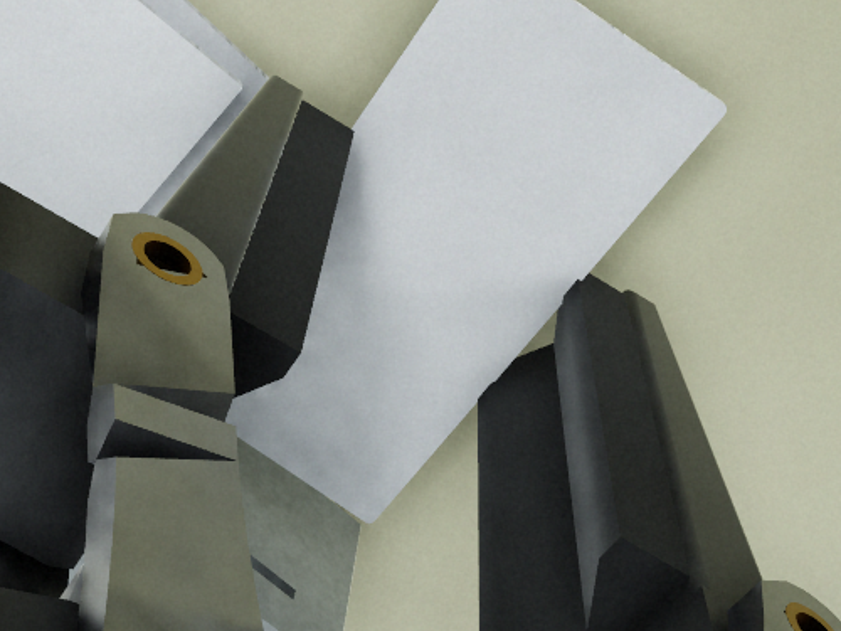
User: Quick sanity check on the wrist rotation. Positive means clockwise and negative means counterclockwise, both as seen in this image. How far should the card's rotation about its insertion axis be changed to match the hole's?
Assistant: -6°
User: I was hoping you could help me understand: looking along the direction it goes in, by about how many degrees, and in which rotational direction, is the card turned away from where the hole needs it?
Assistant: 6° clockwise
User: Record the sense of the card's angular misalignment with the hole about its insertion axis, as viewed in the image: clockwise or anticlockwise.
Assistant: clockwise
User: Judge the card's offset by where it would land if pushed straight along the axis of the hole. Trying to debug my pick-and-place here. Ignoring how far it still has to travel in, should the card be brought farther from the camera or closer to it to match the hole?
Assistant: Closer
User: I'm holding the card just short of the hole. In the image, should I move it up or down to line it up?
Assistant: down
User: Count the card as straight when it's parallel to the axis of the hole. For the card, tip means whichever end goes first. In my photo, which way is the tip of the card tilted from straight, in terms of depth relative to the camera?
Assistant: Away from the camera
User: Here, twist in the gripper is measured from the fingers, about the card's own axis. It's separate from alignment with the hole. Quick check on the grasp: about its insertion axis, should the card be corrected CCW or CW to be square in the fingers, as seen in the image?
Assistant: CCW
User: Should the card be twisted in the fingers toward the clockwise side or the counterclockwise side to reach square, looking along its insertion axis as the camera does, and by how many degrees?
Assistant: the counterclockwise side, 7 degrees
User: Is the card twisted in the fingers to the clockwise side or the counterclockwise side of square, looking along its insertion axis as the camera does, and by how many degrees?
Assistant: the clockwise side, 7 degrees
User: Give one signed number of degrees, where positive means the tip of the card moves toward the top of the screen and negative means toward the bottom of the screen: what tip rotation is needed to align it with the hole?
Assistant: 11
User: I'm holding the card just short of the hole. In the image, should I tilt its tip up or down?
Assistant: Up
